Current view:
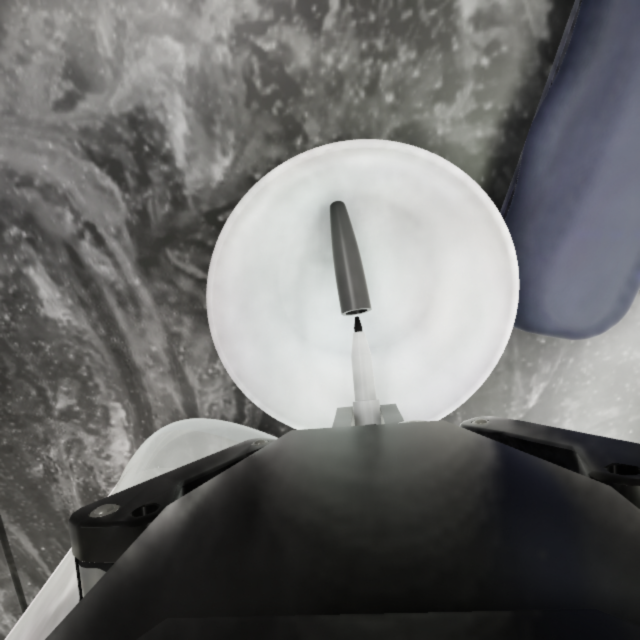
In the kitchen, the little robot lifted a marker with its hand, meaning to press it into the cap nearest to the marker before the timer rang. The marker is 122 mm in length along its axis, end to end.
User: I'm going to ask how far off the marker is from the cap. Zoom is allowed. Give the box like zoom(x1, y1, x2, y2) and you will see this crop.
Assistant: zoom(290, 290, 390, 390)
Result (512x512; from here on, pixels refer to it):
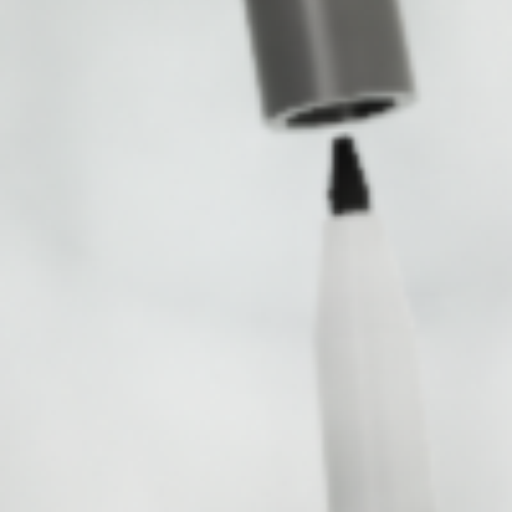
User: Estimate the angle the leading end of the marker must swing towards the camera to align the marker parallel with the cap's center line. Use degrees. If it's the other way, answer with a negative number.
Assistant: 1
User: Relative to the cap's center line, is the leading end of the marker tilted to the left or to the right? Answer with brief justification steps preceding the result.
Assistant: Leading end at [342, 133]
30 mm back along its center line: [382, 503]
If it were straight, that would be at [409, 499]
The difference has a component of 27.1 px to the left
At about 12.66 px/mm, that's 27.1 / 12.66 = 2.1 mm
Its rear end leans asin(2.1 / 30) = 4° that way, so its leading end points to the right
Answer: right
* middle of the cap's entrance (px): [341, 112]
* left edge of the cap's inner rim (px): [284, 123]
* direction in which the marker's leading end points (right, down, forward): [-0.09, -0.98, 0.18]
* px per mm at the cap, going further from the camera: 2.2
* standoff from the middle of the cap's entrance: 1.7 mm
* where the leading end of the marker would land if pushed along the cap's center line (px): [338, 113]
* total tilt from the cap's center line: 4°
